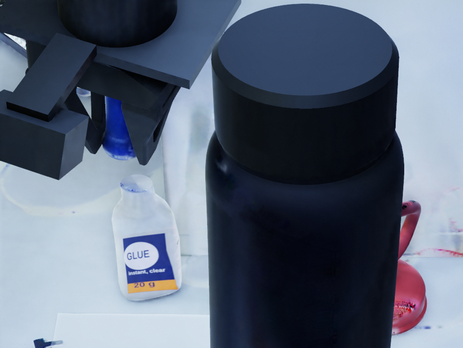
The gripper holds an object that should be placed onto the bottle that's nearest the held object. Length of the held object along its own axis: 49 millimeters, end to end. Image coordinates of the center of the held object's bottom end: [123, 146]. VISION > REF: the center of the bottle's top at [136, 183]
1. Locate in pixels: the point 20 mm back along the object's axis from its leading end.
[119, 119]

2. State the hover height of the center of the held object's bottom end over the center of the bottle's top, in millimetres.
20

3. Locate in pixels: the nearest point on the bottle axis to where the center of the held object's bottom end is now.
[134, 153]

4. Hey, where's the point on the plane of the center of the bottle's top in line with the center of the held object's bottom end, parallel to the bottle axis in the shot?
[126, 176]

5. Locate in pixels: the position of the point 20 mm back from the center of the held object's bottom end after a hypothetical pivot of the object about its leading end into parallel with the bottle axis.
[120, 115]

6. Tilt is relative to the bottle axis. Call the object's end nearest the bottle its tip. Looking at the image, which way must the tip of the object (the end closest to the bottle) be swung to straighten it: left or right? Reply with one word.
left

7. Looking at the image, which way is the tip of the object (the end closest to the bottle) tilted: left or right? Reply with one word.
right

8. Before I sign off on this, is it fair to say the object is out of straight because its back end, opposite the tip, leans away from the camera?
No

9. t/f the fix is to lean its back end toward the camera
false

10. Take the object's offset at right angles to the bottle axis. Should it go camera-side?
Yes.

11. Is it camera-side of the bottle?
No.

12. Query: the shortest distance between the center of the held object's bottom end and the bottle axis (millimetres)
9
